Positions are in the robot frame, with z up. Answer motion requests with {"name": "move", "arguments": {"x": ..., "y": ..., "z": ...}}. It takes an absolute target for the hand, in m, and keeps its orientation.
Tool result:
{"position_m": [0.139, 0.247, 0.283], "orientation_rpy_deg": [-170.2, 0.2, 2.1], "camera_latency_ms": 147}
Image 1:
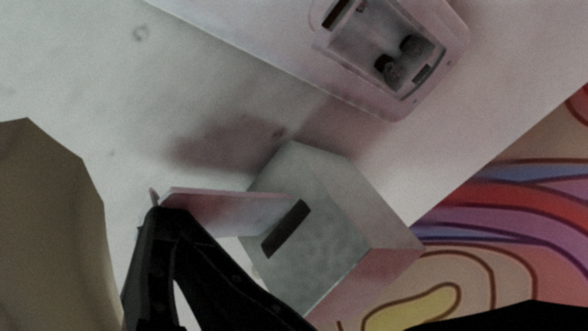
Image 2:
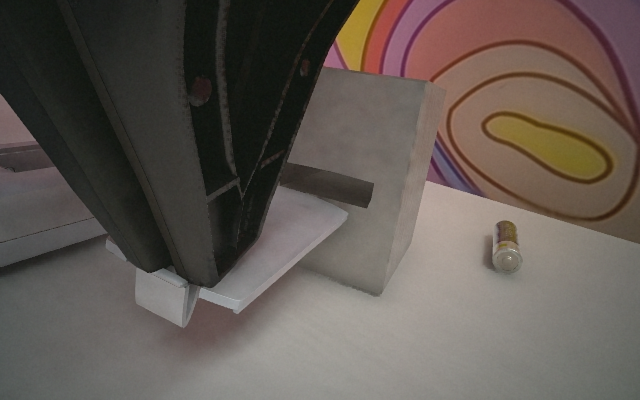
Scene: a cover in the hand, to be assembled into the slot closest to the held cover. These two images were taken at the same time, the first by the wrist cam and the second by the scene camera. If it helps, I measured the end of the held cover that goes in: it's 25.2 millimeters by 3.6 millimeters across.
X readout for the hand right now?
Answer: 0.139
